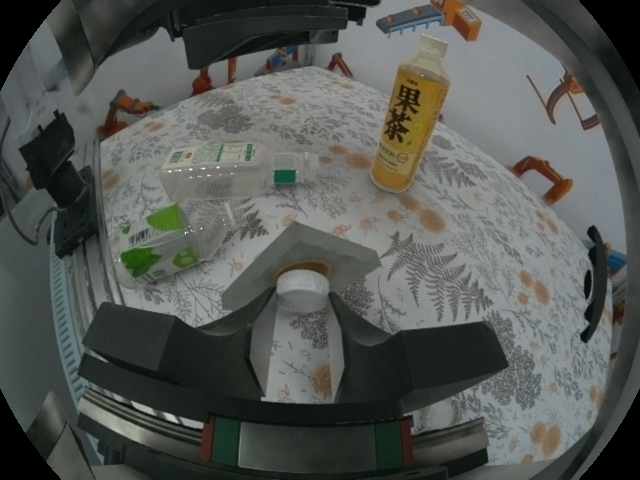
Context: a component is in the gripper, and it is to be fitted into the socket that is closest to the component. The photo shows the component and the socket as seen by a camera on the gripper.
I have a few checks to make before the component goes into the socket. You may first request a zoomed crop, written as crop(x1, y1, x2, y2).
crop(250, 210, 360, 320)
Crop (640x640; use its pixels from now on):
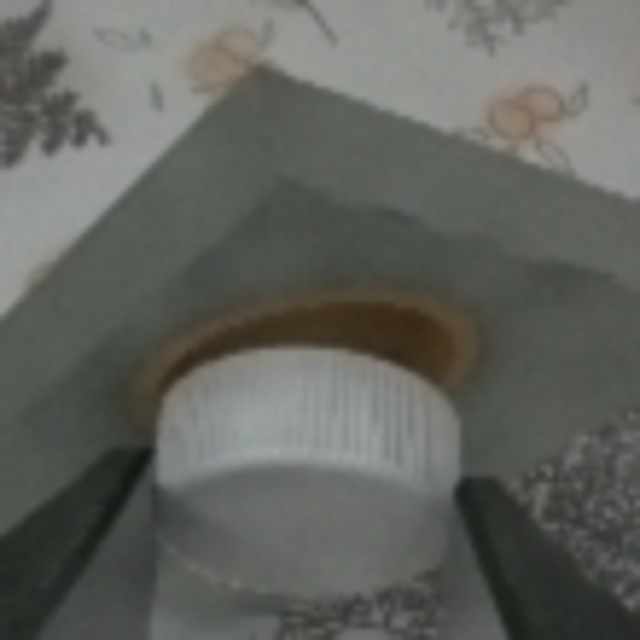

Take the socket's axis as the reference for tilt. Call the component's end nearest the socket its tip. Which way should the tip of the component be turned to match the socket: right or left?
Left

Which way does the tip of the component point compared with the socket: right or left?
Right

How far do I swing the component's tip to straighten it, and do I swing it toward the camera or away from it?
8°, toward the camera

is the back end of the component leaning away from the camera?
no

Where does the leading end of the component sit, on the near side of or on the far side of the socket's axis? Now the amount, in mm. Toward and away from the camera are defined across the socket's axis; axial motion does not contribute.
3 mm to the far side

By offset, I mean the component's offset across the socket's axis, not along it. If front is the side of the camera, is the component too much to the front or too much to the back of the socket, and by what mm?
Too much to the back, 3 mm.

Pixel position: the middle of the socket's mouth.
(307,381)

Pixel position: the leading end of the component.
(309,431)

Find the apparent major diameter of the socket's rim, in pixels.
306

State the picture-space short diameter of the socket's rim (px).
133

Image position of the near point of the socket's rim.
(292,309)

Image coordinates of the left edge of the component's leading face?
(163,432)

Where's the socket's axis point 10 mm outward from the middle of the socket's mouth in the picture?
(324,464)

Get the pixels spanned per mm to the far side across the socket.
4.0

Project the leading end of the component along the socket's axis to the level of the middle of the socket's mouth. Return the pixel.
(301,394)

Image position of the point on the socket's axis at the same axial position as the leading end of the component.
(314,418)
